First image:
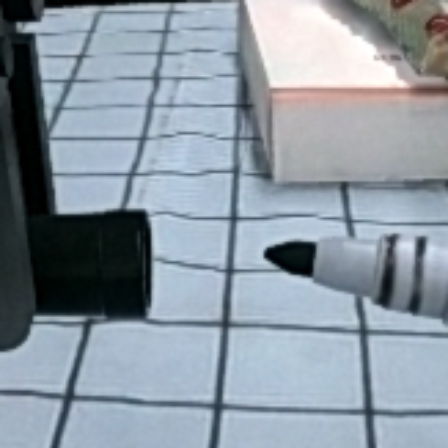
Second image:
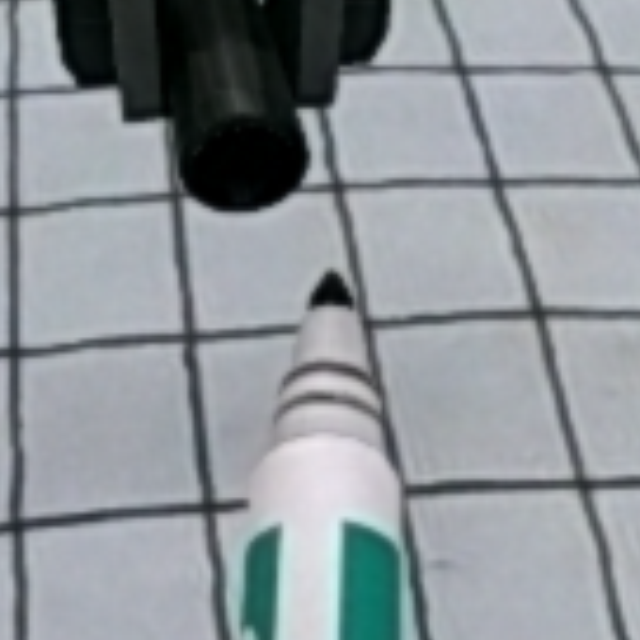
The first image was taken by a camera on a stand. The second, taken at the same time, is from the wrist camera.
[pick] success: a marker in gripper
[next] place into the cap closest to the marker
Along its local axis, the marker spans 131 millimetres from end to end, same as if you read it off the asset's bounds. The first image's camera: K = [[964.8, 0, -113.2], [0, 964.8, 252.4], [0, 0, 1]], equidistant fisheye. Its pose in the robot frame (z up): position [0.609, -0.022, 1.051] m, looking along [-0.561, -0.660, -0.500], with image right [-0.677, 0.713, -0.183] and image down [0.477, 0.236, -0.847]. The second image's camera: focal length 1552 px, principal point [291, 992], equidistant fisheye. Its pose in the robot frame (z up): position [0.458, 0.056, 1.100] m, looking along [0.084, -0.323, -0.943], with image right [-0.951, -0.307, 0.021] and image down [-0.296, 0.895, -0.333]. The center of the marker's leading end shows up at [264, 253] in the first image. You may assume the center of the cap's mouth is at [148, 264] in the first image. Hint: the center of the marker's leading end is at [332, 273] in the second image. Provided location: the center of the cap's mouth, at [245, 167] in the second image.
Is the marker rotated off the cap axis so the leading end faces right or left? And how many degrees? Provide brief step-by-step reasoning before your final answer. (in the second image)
Leading end at [332, 273]
30 mm back along its center line: [326, 477]
If it were straight, that would be at [380, 465]
The difference has a component of 55.5 px left
At about 9.48 px/mm, that's 55.5 / 9.48 = 5.9 mm
Its tail end leans asin(5.9 / 30) = 11° that way, so its leading end points right
So: Right, 11°
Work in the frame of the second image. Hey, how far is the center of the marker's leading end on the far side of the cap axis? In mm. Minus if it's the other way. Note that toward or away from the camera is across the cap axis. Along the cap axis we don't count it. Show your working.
The second image: leading end at [332, 273], cap at [245, 167]
The first image: leading end at [264, 253], cap at [148, 264]
Let g be the gap along the axis, d the offset away from the second image's camera, and s the offset to the right in the second image
s ≈ 7.1 mm
In the second image it looks 14.5 mm out along the axis: 0.64 g + 0.77 d - 0.02 s = 14.5
In the first image it looks 18.0 mm out along the axis: 1.0 g + 0.06 d + 0.06 s = 18.0
Solving: g = 17.3 mm, d = 4.6 mm
So: 4.6
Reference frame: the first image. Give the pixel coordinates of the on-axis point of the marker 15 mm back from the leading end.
[360, 266]
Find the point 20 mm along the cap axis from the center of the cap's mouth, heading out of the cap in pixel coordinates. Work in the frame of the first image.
[284, 262]
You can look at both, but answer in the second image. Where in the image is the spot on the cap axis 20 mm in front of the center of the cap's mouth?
[269, 275]
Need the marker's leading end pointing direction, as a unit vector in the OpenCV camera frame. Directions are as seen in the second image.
[0.04, -0.96, 0.29]
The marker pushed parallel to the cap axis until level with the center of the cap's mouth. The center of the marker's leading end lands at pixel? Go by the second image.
[308, 181]
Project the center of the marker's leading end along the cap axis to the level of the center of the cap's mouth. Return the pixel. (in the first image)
[152, 254]
